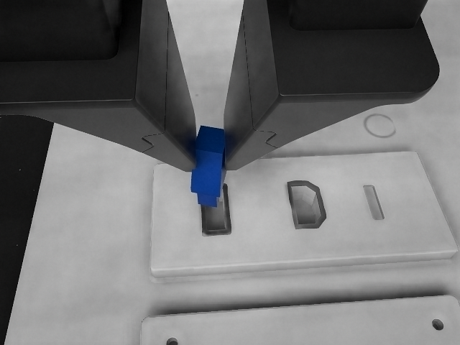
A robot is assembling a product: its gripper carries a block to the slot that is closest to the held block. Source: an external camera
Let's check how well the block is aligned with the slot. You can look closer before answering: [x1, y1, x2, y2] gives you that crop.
[140, 120, 280, 260]
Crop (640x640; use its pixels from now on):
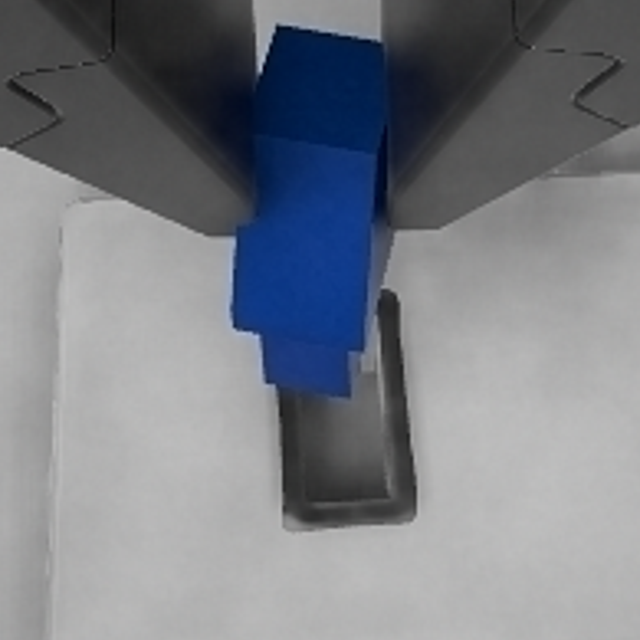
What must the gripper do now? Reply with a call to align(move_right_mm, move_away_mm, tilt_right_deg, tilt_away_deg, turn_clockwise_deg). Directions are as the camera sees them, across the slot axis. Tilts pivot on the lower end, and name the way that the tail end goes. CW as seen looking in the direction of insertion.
align(0.5, 0.5, 0, 2, -16)
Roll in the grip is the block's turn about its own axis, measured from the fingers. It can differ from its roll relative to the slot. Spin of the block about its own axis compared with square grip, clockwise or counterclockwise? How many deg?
14° clockwise
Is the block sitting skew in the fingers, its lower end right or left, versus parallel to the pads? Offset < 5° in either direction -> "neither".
neither
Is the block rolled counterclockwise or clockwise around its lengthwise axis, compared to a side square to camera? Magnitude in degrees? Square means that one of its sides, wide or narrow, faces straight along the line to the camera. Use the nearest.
15° clockwise
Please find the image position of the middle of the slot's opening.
[343, 403]
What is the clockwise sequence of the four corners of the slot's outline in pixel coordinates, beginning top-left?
[295, 314], [378, 309], [393, 499], [304, 504]
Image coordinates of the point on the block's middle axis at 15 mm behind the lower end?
[329, 182]
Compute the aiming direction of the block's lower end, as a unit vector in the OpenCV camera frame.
[-0.01, 0.56, 0.83]
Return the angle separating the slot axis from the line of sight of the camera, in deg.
31
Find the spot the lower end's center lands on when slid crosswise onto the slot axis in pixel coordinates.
[340, 287]
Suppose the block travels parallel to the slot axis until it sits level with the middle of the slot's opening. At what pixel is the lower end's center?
[337, 409]
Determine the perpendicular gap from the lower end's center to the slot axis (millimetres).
0.8
